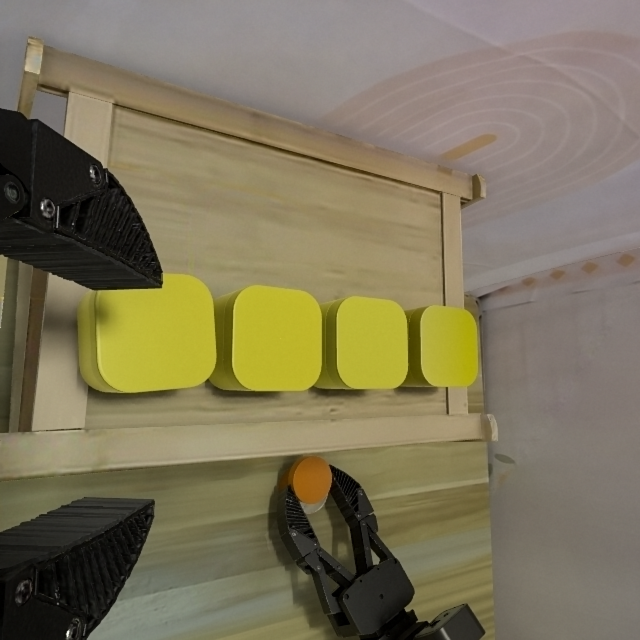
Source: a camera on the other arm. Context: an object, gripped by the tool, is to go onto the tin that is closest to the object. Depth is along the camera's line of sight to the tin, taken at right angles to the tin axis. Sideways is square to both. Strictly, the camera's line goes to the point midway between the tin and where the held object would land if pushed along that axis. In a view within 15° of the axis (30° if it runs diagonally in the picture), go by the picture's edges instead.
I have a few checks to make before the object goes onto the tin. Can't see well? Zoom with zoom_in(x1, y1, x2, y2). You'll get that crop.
zoom_in(250, 410, 380, 540)
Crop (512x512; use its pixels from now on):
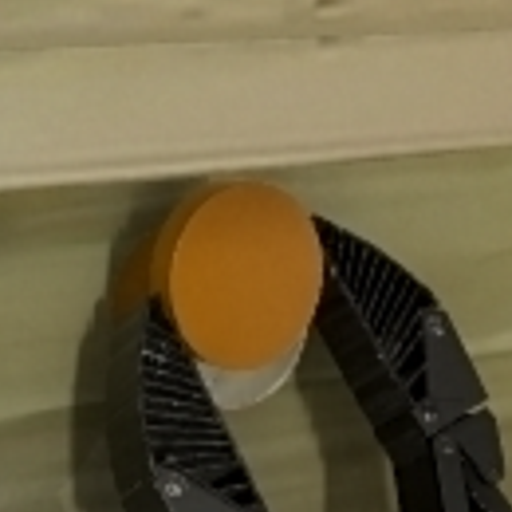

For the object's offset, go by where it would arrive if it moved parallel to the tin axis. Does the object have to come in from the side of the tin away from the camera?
No

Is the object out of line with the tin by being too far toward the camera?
Yes

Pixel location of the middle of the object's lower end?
[227, 271]

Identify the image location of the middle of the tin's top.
[238, 319]

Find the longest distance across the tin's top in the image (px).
182

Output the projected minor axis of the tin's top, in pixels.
144

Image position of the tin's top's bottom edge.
[217, 409]

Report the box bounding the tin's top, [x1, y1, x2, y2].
[163, 229, 310, 410]

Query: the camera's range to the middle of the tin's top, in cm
64.5 cm

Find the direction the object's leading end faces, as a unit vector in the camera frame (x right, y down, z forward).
[-0.56, 0.12, 0.82]

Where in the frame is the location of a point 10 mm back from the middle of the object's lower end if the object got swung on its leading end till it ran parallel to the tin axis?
[246, 275]

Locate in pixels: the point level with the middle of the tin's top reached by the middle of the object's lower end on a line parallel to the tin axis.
[224, 270]
